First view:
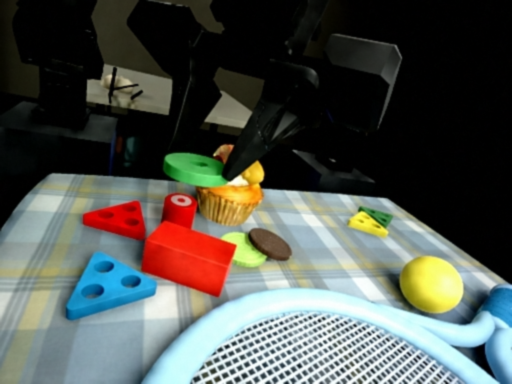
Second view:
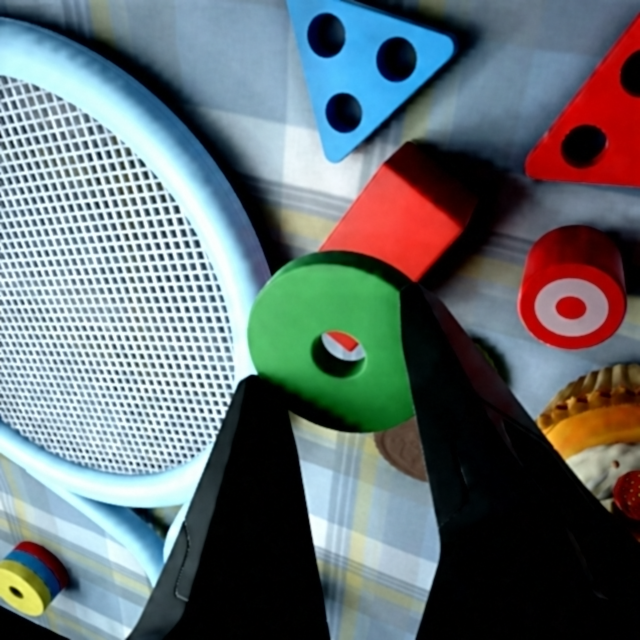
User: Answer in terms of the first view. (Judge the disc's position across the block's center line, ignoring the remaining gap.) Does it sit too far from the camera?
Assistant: Yes.

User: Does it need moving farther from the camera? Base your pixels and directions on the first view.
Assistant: No.

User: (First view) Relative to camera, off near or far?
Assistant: Far

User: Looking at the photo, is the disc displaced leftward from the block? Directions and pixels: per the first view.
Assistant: Yes

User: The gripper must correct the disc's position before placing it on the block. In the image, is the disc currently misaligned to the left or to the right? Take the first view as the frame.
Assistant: To the left

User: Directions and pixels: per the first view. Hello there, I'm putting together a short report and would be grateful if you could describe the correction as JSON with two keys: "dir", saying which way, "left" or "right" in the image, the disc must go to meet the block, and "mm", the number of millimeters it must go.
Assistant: {"dir": "right", "mm": 8}

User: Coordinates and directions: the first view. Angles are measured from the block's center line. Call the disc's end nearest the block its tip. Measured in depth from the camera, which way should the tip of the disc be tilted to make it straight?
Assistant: Away from the camera

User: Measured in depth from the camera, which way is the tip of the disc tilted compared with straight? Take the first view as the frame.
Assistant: Toward the camera
